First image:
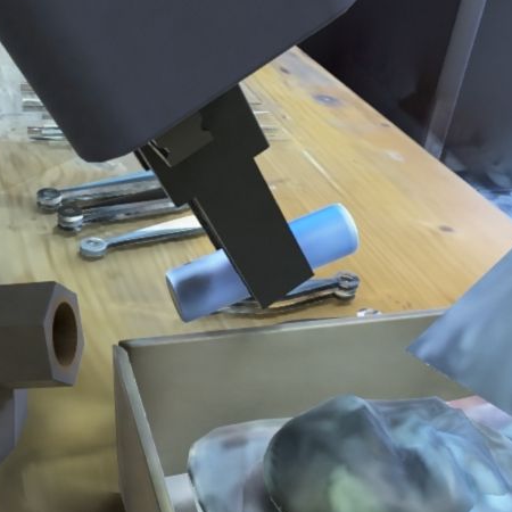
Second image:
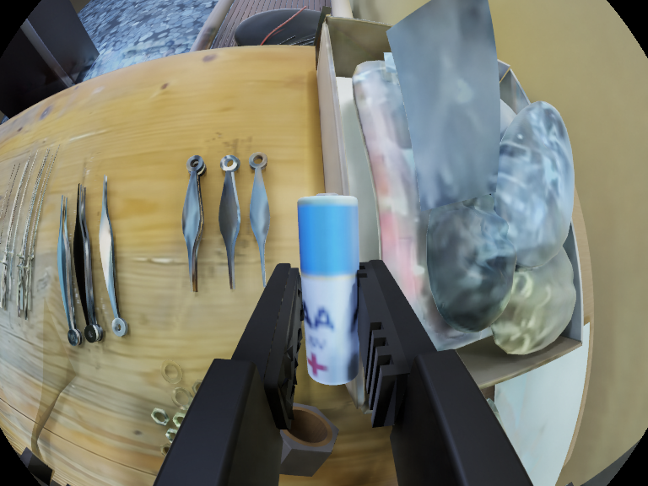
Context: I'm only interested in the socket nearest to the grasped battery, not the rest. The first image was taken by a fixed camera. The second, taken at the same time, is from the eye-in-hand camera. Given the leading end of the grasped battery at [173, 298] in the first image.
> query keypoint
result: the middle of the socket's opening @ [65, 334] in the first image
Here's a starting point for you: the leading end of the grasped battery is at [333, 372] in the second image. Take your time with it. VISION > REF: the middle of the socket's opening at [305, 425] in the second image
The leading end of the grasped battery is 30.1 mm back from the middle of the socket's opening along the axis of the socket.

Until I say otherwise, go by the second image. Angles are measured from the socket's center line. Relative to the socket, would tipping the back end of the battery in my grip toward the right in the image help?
Yes
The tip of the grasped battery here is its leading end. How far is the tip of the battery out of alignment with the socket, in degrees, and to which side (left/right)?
23.8 degrees, right
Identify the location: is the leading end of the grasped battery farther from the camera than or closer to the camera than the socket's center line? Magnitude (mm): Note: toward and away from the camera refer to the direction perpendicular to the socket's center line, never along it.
closer, 7.5 mm
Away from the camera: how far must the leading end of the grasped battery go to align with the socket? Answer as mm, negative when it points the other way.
7.5
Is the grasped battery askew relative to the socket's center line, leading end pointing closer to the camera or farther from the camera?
farther
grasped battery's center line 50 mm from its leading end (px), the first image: [346, 228]
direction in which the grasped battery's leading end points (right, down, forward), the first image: [-0.91, 0.36, -0.18]
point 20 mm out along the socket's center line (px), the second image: [328, 388]
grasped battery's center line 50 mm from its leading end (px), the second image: [327, 197]
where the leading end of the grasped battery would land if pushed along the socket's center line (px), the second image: [295, 435]
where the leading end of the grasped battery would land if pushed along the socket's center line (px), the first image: [62, 305]
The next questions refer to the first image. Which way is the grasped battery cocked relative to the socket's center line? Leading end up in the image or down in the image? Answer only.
down
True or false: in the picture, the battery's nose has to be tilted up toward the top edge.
True
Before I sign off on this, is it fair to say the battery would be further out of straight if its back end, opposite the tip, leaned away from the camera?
Yes
